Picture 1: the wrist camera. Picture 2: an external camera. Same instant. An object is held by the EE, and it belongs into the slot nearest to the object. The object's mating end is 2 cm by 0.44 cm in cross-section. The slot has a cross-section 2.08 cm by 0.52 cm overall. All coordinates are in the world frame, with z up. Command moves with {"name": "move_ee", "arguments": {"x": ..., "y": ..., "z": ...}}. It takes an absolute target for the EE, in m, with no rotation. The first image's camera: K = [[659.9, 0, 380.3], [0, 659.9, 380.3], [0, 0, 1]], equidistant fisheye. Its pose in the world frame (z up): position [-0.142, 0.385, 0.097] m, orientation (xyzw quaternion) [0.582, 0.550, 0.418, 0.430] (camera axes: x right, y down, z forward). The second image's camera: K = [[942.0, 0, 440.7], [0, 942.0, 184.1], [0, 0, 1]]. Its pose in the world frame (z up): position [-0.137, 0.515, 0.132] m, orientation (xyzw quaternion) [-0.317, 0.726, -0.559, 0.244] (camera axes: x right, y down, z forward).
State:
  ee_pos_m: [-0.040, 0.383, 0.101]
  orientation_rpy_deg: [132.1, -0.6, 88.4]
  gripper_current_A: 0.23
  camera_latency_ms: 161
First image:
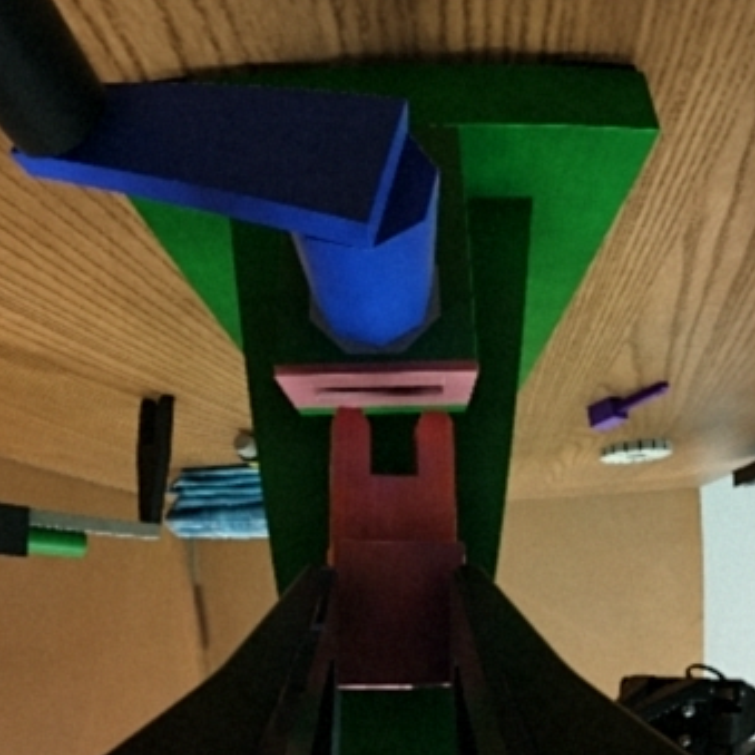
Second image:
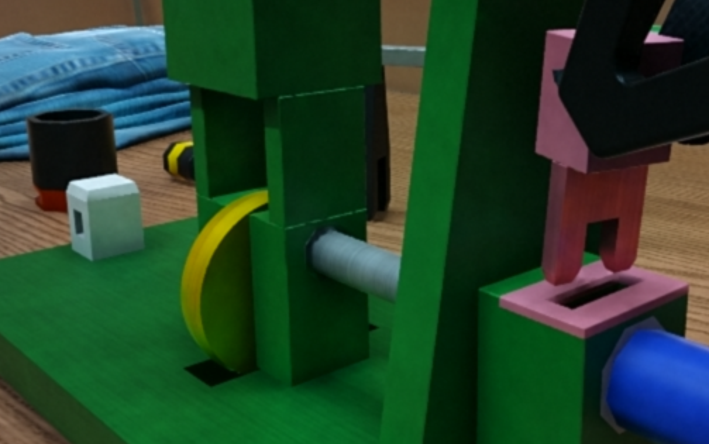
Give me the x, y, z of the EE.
[-0.040, 0.383, 0.101]
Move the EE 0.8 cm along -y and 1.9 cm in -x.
{"name": "move_ee", "arguments": {"x": -0.059, "y": 0.375, "z": 0.101}}
